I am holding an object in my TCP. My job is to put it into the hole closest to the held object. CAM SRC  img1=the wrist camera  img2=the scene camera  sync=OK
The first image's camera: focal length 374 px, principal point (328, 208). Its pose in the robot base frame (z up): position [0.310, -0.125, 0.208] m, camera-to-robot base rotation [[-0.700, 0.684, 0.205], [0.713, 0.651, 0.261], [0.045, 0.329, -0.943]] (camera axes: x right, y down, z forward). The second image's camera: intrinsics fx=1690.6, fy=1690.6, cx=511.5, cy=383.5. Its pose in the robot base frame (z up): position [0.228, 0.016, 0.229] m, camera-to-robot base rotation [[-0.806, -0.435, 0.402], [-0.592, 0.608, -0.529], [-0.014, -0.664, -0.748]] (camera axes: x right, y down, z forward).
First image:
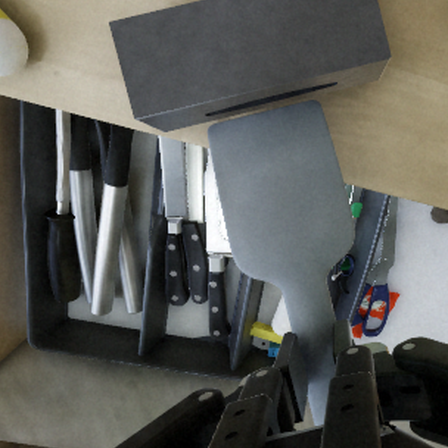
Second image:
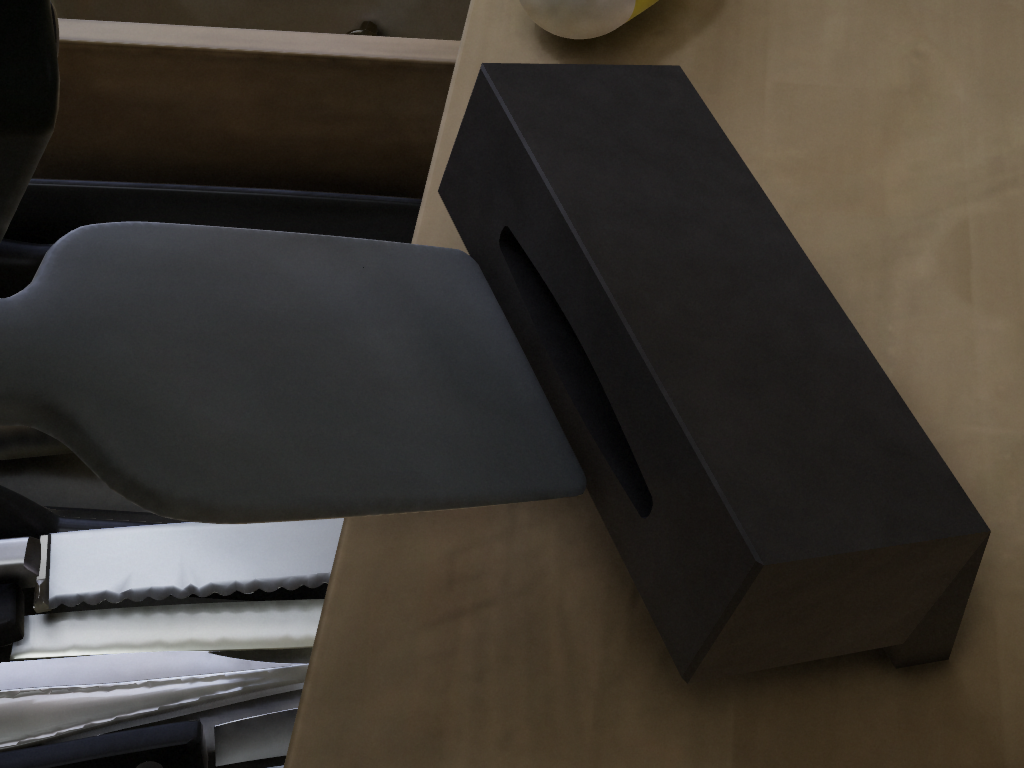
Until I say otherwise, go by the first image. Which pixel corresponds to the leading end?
(262, 111)
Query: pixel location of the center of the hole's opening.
(271, 99)
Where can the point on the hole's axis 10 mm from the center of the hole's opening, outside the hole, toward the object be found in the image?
(277, 120)
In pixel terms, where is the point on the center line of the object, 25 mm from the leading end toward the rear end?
(275, 163)
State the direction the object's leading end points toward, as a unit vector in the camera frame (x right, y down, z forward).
[-0.25, -0.97, 0.07]
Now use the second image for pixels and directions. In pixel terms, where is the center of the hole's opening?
(571, 362)
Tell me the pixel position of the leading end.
(529, 364)
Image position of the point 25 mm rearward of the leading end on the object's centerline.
(391, 365)
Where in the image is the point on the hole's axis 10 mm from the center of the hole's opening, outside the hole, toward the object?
(514, 367)
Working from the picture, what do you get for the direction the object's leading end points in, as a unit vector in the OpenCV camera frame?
[0.85, -0.01, 0.53]
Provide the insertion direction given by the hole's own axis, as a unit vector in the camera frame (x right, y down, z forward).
[0.89, -0.07, 0.46]
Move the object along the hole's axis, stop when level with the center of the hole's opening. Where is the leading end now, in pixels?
(544, 363)
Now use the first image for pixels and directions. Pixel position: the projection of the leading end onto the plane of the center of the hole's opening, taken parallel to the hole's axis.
(260, 106)
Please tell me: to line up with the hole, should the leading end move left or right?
right
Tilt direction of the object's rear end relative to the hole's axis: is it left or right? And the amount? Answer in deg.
0°
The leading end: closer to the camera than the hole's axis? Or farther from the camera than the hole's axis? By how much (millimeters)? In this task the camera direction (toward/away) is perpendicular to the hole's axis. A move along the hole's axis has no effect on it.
6.9 mm farther
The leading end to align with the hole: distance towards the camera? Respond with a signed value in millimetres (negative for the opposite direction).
6.9
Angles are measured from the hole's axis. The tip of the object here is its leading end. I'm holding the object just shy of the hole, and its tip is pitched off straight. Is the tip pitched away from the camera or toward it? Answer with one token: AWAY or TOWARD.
AWAY
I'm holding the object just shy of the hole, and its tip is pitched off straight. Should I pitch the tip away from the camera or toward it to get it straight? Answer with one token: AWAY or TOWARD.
TOWARD
